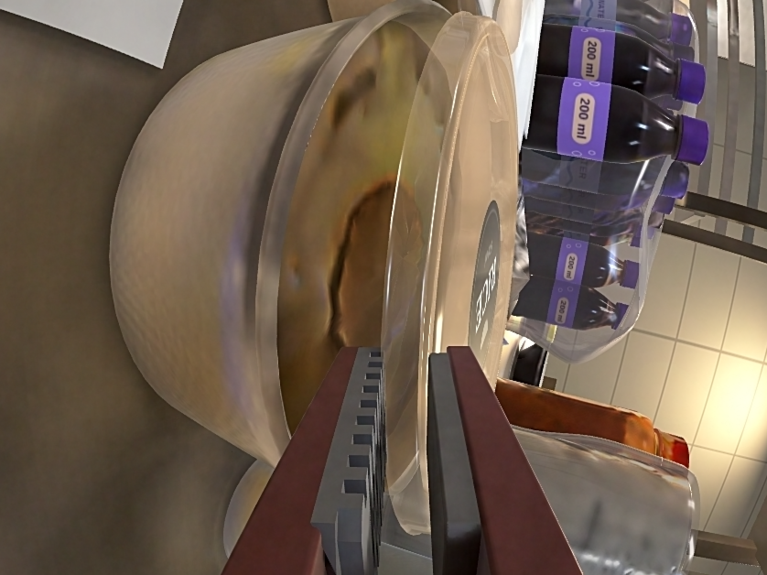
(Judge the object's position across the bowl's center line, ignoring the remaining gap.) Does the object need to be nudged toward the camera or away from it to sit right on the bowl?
Toward it
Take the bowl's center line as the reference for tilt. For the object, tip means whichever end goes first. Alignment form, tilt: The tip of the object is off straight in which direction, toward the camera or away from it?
The tip is off straight by 4° toward the camera.
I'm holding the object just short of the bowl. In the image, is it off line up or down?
down
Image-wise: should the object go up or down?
Up
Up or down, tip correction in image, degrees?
Up 5°
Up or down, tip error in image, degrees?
Down 5°
